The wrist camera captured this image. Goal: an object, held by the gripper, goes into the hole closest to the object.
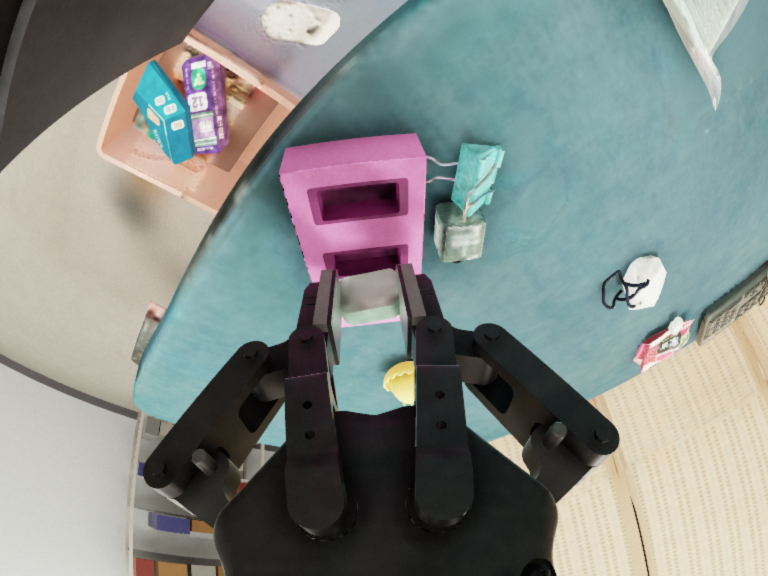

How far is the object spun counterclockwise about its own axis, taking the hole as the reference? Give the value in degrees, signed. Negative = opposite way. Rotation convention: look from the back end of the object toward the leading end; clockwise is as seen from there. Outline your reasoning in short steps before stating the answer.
Across its leading end, its midline runs from (342, 285) to (395, 274)
Matched to the hole, that would run from (341, 282) to (395, 276)
So it's rolled about 8° counterclockwise
Answer: 8

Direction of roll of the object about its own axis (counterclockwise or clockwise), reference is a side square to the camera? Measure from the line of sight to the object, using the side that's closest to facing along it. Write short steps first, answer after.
Across its leading end, its midline runs from (342, 285) to (395, 274)
Square to the camera, that would run from (341, 282) to (395, 277)
So it's rolled about 9° counterclockwise
Answer: Counterclockwise

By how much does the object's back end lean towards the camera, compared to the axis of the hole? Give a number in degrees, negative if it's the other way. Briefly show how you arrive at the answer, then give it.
Leading end at (368, 279)
20 mm back along its center line: (371, 313)
If it were straight, that would be at (372, 314)
The difference has a component of 1.1 px towards the camera
At about 1.3 px/mm, that's 1.1 / 1.3 = 0.8 mm
Its back end leans asin(0.8 / 20) = 2° that way, so its leading end points away from the camera
Answer: 2

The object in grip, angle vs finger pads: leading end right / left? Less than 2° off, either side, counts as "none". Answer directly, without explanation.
none

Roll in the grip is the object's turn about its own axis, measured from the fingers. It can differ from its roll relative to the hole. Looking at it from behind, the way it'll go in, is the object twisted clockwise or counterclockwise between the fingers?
counterclockwise

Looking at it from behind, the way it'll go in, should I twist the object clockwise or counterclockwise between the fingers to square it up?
clockwise

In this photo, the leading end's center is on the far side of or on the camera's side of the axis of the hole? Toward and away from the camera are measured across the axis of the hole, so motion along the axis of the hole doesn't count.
Far side

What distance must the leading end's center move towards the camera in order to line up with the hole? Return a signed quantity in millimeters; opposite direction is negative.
3.0
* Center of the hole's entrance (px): (366, 262)
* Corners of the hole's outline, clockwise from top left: (330, 255), (400, 247), (400, 269), (335, 277)
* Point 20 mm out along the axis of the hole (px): (370, 295)
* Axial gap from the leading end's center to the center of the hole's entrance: 8.3 mm
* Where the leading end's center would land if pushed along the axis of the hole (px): (367, 266)
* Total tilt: 3°
